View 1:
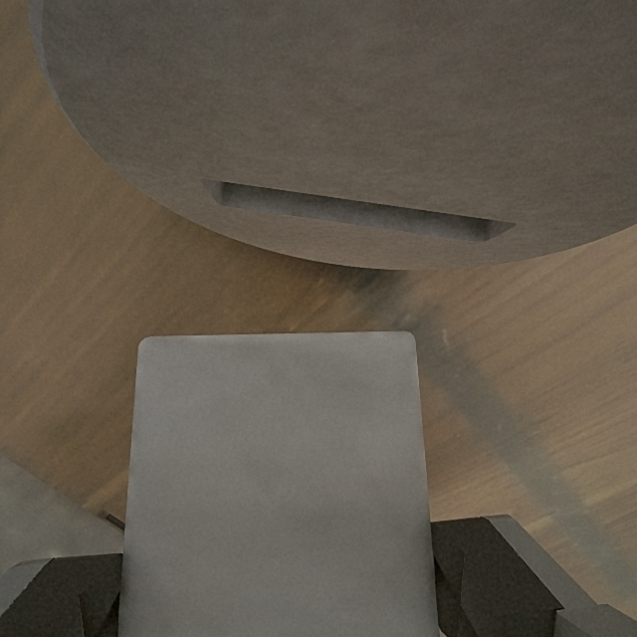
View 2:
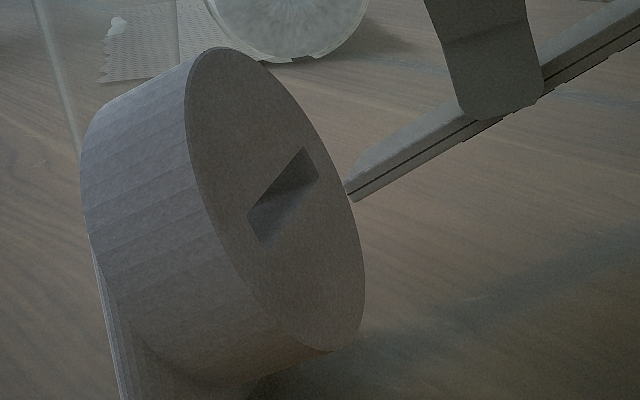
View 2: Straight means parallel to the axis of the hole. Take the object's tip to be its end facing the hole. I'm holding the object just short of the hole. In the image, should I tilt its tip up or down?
Up
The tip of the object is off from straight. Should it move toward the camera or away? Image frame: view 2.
away
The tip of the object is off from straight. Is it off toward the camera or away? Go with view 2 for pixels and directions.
toward
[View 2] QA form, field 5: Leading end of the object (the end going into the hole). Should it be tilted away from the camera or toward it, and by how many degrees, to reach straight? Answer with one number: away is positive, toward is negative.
7°
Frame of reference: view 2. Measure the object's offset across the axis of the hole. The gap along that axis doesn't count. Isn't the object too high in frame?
No
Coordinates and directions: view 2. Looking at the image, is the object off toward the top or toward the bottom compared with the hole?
It's off toward the bottom of the image.
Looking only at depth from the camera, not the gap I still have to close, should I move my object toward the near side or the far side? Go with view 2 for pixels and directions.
Toward the far side.
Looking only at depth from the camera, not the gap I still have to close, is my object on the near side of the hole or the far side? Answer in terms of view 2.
It's on the near side.
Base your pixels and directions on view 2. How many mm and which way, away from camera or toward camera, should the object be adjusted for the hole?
9.7 mm away from the camera.
